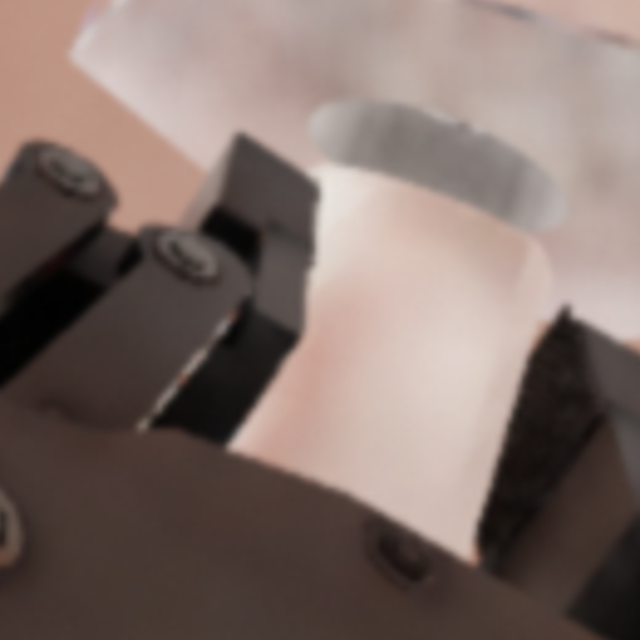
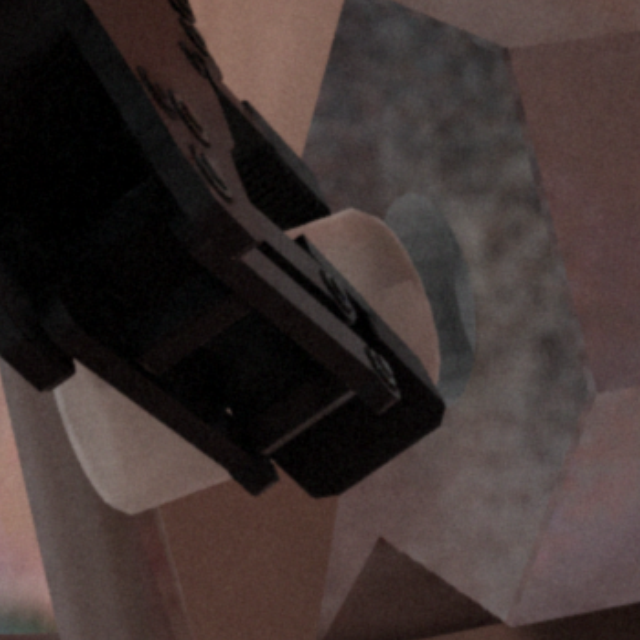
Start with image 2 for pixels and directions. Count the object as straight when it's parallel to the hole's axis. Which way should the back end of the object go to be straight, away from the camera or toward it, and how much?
Toward the camera, 5 degrees.
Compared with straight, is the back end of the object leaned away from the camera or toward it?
Away from the camera
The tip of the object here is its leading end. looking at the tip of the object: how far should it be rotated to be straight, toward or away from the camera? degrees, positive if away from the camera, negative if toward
+5°
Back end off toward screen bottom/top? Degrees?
Toward screen bottom, 10°
